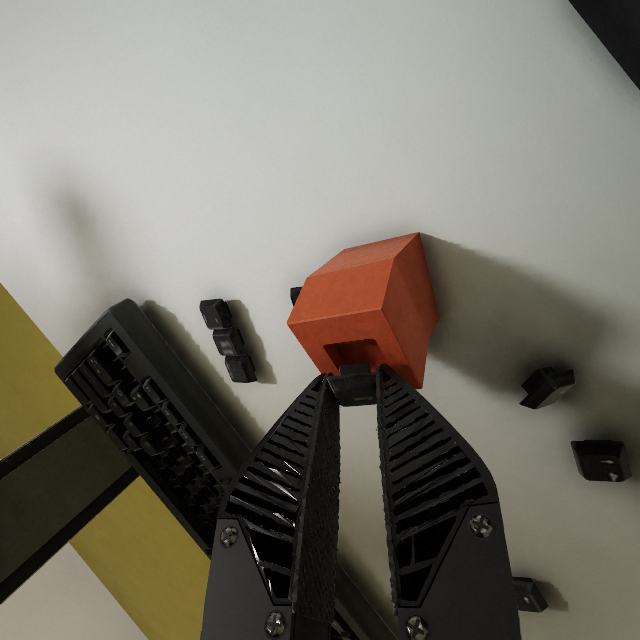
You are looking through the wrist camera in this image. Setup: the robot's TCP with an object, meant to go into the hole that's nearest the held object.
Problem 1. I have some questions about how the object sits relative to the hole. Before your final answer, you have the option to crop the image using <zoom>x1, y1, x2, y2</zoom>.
<zoom>300, 310, 420, 430</zoom>
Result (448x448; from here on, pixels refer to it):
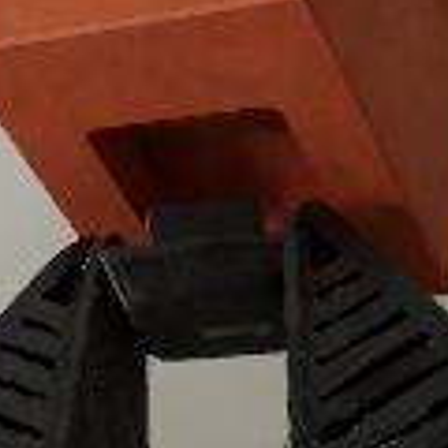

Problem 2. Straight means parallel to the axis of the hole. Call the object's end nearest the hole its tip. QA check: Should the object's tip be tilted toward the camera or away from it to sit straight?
The tip should be tilted 10° away from the camera.

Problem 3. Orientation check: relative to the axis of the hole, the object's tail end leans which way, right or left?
right

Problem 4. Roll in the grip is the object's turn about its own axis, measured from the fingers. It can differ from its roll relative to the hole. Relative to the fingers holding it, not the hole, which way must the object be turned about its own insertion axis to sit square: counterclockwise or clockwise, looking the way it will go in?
Counterclockwise

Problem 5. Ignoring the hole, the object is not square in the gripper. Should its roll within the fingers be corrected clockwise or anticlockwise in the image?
Anticlockwise

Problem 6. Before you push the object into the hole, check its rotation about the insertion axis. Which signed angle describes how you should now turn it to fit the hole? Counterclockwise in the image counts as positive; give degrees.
+17°

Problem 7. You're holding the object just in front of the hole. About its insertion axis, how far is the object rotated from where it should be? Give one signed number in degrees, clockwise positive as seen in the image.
+17°
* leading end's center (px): [209, 225]
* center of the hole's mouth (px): [219, 189]
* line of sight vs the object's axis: 65°
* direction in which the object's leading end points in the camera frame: [-0.01, -0.85, 0.53]
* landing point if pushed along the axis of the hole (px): [218, 192]
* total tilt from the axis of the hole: 19°
